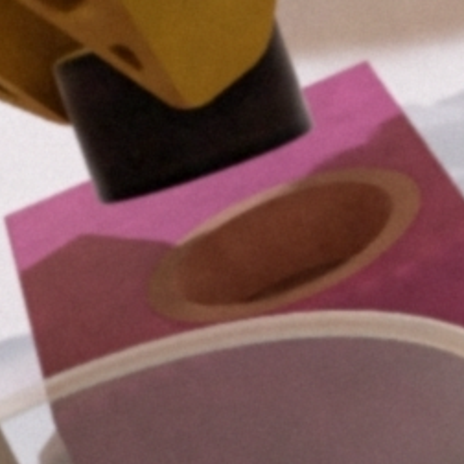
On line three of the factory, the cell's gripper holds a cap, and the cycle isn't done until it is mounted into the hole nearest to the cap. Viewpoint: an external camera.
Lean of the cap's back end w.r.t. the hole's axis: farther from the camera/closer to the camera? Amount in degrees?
16° farther
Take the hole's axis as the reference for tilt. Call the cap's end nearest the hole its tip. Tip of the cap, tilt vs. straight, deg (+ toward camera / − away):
16°
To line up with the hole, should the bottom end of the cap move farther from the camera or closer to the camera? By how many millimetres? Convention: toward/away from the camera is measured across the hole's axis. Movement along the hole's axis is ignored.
4.5 mm closer
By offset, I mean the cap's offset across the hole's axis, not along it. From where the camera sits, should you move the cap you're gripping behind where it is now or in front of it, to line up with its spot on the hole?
In front
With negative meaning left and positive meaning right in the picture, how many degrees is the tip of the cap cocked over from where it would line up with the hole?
-3°
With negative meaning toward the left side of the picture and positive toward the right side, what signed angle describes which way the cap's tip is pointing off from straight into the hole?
-3°
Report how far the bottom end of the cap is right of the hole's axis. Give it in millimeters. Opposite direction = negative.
-5.3
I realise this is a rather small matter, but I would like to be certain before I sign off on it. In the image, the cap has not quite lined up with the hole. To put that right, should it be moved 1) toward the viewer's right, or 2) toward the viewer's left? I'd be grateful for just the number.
1
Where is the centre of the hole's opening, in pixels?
[282, 242]
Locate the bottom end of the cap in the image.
[207, 165]
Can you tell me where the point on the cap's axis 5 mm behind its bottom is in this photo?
[194, 129]
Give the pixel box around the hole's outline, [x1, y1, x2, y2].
[172, 182, 393, 305]
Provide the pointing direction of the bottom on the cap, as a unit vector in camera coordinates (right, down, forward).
[0.33, 0.92, 0.19]
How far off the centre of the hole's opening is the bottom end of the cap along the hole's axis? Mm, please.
12.7 mm
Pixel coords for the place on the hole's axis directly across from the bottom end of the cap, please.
[248, 160]
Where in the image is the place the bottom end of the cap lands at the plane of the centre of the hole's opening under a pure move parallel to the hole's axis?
[240, 245]
